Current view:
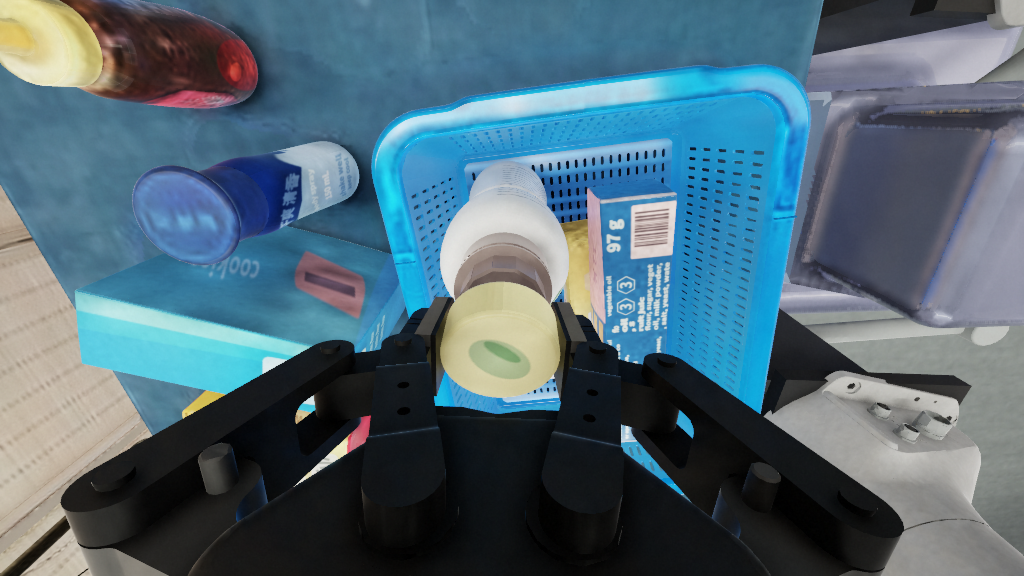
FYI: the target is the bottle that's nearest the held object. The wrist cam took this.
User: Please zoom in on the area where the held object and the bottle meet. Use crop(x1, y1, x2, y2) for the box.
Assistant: crop(420, 240, 580, 400)
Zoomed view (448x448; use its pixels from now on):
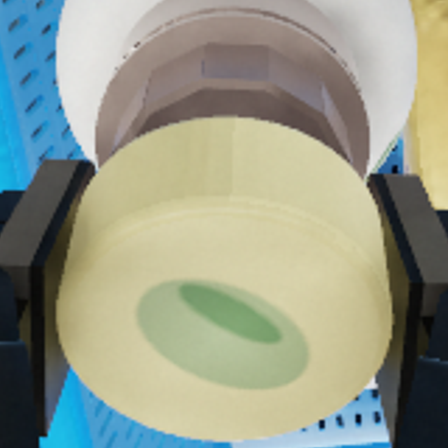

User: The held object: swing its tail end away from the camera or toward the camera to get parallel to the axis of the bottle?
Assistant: Toward

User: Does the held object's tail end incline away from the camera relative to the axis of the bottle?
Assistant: Yes

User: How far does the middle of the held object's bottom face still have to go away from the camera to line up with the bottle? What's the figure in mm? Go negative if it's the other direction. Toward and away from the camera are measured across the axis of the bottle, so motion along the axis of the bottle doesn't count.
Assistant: -2.1

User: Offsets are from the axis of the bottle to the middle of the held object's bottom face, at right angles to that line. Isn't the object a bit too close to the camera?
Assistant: No
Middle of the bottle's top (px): [230, 192]
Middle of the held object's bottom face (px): [228, 237]
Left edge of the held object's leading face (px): [76, 230]
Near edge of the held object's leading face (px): [235, 111]
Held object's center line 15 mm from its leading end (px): [224, 318]
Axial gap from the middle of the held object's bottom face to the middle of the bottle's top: 9.0 mm
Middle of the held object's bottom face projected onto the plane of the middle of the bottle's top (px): [230, 205]
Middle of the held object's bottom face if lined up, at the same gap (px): [229, 223]
